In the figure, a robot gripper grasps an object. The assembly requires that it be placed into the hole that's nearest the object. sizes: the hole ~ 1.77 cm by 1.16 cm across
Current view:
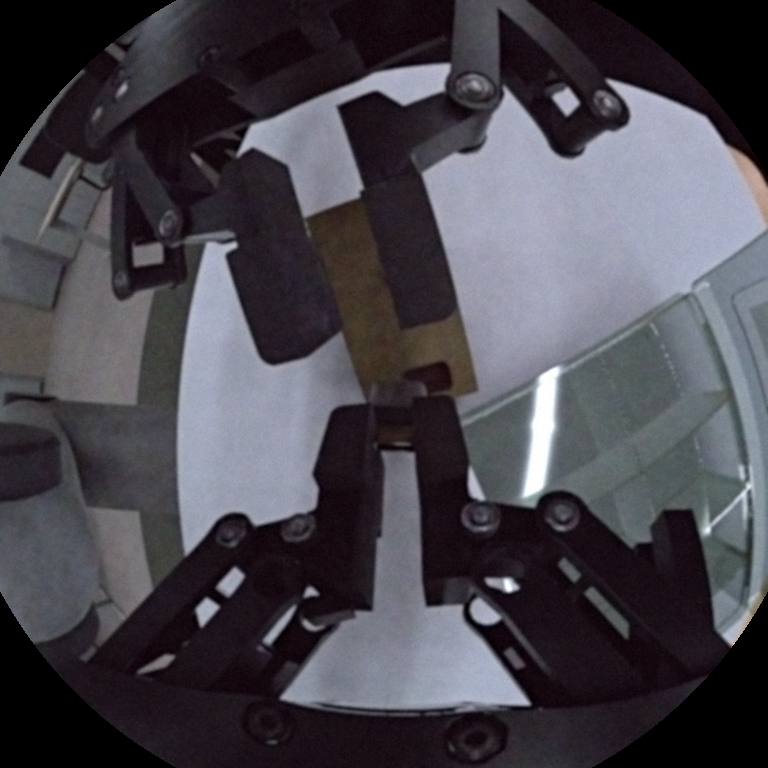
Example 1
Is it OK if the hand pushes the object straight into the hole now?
No. Twist the object 19° counterclockwise, as seen from its back end. Shift the object 9 mm right and 8 mm to the far side. Then push it straight in.
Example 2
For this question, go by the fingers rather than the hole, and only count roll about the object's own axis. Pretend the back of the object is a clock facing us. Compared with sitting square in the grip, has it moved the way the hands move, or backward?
It has moved the way the hands move, 10°.
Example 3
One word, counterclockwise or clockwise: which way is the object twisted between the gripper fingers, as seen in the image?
clockwise
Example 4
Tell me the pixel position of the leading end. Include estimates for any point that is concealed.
(399, 393)
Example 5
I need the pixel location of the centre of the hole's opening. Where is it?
(427, 380)
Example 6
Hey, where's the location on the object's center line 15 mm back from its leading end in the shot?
(397, 420)
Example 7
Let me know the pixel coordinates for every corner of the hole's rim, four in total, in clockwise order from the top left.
(400, 371), (447, 359), (454, 388), (409, 400)
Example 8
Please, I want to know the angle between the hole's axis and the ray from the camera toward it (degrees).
19°
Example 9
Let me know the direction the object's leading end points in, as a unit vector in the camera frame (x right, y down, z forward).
[0.07, -0.35, 0.94]
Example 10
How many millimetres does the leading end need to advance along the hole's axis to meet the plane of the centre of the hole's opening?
33 mm
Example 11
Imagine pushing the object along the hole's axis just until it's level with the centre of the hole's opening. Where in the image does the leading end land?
(401, 360)
